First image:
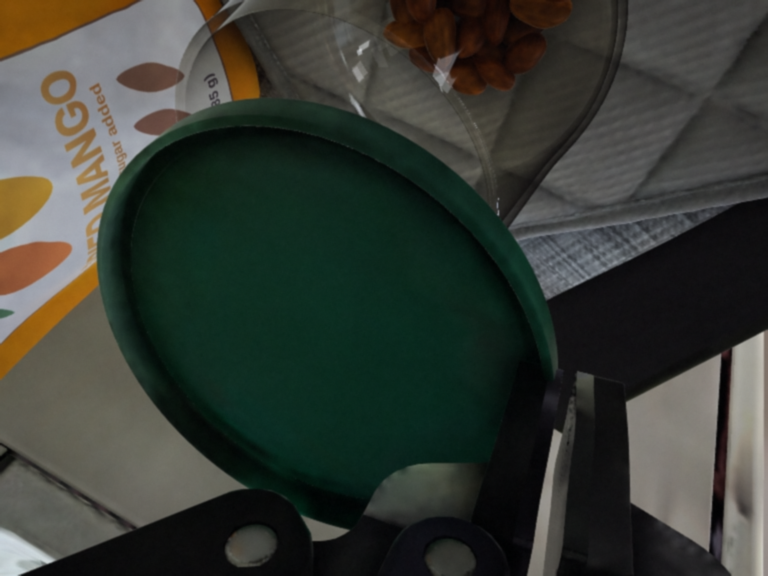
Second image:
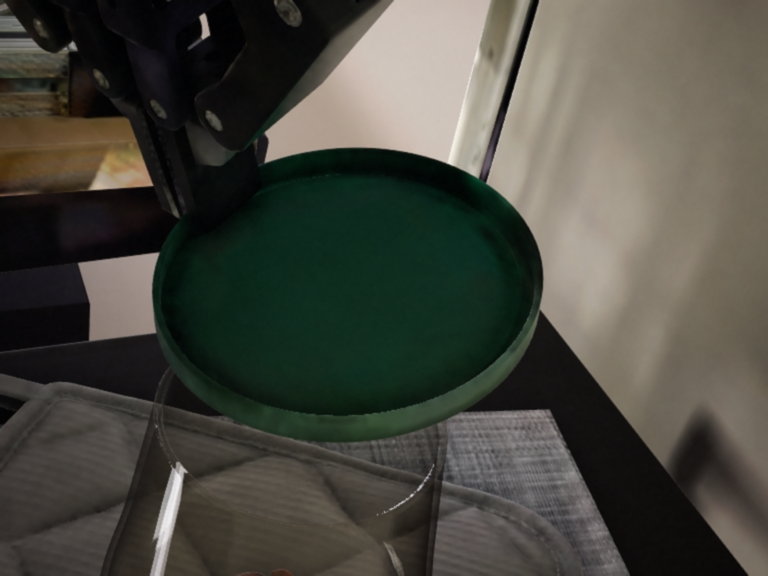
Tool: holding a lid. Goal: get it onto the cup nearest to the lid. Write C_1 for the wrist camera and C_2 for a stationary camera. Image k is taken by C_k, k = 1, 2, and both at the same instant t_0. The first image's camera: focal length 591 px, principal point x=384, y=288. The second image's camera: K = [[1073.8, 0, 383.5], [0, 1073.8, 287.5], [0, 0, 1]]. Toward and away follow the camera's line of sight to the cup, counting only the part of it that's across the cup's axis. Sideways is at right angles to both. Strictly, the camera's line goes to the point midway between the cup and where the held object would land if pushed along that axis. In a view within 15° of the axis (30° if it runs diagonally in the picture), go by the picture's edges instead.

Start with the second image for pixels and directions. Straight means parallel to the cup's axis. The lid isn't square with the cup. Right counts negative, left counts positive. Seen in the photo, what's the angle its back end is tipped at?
9°
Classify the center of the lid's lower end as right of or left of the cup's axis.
right
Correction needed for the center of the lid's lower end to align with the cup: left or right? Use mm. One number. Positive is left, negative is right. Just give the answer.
4.4
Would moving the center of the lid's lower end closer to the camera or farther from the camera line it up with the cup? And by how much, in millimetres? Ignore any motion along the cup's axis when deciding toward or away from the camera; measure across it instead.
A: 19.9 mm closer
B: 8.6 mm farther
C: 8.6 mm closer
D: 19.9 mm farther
A
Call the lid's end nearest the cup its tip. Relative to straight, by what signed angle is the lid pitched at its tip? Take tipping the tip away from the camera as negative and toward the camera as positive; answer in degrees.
-9°
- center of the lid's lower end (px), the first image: x=314, y=342
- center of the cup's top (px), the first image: x=325, y=183
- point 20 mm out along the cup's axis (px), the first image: x=272, y=247
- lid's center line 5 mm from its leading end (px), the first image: x=302, y=358
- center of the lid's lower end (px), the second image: x=348, y=288
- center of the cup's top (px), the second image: x=303, y=413
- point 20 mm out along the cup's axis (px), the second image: x=316, y=349
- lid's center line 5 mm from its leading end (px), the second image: x=348, y=273
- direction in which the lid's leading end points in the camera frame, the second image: [-0.01, 0.71, 0.71]
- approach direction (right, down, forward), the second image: [-0.19, 0.78, 0.60]
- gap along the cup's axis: 23.7 mm
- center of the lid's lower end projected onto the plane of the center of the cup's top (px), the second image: x=332, y=361
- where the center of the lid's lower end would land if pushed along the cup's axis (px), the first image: x=366, y=262
